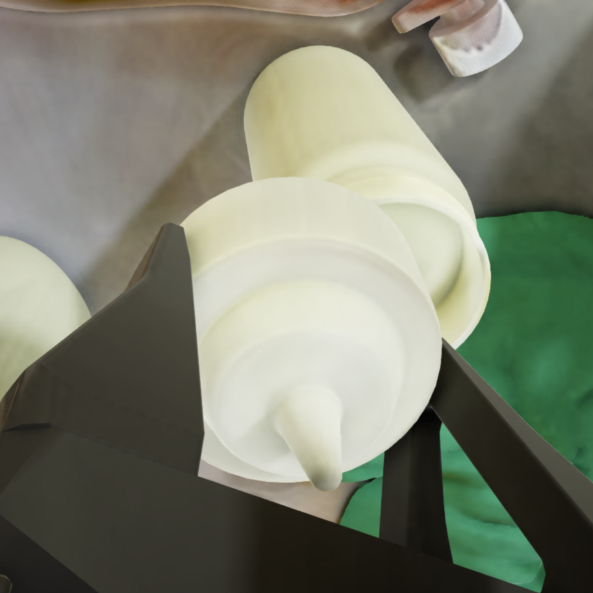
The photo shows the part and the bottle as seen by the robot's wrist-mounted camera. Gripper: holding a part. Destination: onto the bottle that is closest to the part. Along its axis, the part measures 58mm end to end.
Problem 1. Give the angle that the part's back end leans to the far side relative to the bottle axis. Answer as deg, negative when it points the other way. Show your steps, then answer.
Leading end at [284, 299]
50 mm back along its center line: [316, 471]
If it were straight, that would be at [314, 456]
The difference has a component of 15.6 px to the far side
At about 5.46 px/mm, that's 15.6 / 5.46 = 2.9 mm
Its back end leans asin(2.9 / 50) = 3° that way, so its leading end points to the near side
=> 3
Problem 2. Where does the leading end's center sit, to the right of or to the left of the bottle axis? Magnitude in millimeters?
Left, 23.1 mm
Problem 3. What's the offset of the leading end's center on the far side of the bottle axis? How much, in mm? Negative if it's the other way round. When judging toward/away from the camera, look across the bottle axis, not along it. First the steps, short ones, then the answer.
Leading end at [284, 299], bottle at [391, 290]
Gap along the axis ≈ 32.1 mm
Pushed straight on, it lands at [272, 234]
Its miss has a component of 88.9 px to the near side
Scale that way ≈ 3.74 px/mm
Offset = 88.9 / 3.74 = 23.8 mm
=> -23.8
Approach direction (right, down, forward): [-0.09, -0.35, 0.93]
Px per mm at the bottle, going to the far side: 3.6
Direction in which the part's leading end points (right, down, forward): [-0.09, -0.41, 0.91]
